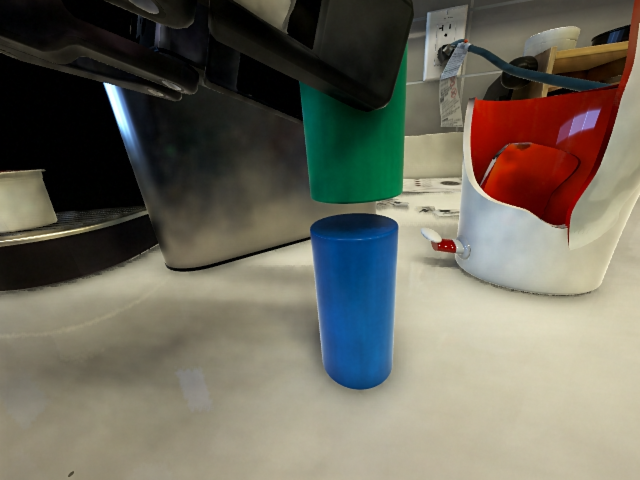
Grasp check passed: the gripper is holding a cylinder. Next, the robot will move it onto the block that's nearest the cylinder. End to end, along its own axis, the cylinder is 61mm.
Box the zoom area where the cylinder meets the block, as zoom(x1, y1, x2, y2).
zoom(240, 60, 480, 300)
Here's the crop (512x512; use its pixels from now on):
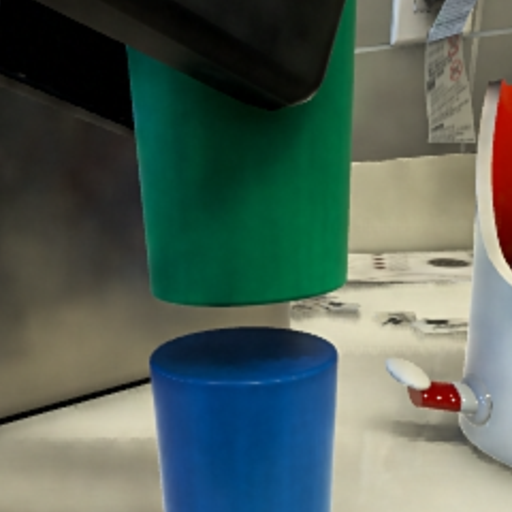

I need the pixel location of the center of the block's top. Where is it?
[241, 349]

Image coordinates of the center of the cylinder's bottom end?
[246, 287]

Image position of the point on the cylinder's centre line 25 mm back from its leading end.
[240, 107]

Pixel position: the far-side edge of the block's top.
[241, 325]

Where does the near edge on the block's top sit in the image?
[241, 382]

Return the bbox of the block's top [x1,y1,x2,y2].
[149, 325, 338, 381]

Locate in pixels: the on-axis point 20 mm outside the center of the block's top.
[237, 218]

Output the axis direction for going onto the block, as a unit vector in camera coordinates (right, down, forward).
[0.08, 0.93, 0.35]

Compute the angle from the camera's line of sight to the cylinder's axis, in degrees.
80°

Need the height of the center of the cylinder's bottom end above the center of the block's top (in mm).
10 mm

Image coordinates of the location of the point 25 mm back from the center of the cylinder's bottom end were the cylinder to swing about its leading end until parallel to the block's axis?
[242, 106]

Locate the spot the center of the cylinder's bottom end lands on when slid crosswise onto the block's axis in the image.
[239, 289]

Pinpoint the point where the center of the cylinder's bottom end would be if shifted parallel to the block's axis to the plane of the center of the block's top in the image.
[247, 346]

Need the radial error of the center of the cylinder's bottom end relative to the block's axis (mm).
2 mm

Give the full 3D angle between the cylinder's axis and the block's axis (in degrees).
1°
